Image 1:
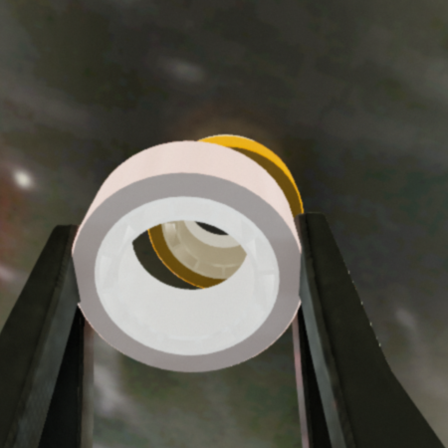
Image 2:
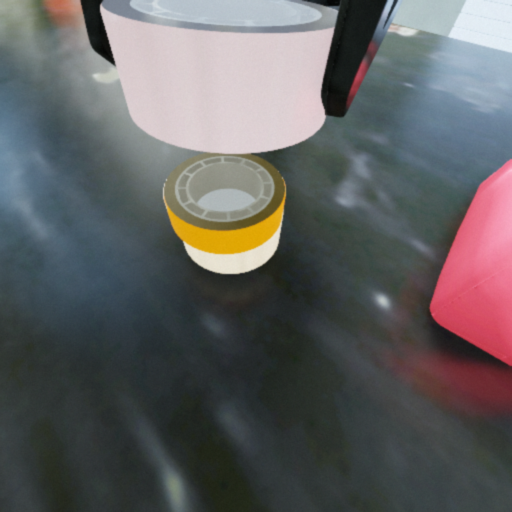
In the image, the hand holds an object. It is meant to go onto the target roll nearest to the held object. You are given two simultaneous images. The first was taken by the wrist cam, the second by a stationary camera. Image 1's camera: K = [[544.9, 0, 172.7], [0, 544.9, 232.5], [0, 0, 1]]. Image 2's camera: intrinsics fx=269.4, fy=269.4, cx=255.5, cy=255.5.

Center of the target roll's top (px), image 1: [224, 222]
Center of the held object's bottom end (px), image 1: [190, 239]
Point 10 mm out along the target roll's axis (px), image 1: [224, 235]
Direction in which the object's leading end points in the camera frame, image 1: [0.08, -0.45, 0.89]
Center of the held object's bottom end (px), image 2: [230, 105]
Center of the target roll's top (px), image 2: [225, 185]
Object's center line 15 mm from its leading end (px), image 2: [228, 21]
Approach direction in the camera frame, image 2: [-0.03, 0.58, 0.81]
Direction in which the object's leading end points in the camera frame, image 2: [-0.05, 0.65, 0.76]
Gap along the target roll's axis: 31.6 mm
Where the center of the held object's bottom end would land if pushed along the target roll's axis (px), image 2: [234, 205]
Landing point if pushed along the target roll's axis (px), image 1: [197, 195]
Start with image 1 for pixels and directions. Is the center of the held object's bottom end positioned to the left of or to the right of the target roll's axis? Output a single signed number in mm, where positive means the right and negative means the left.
-7.8
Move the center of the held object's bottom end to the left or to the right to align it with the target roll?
Right
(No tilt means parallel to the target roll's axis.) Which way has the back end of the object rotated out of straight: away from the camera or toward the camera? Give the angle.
Away from the camera, 5°
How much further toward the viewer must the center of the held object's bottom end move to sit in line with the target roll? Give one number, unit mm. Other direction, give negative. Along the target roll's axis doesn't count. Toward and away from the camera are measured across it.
-7.1
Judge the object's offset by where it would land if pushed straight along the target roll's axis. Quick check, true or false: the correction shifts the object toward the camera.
False
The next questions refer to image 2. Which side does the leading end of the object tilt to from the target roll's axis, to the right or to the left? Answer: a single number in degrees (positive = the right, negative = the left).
-2
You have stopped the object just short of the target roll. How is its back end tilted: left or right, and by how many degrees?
Right, 2°
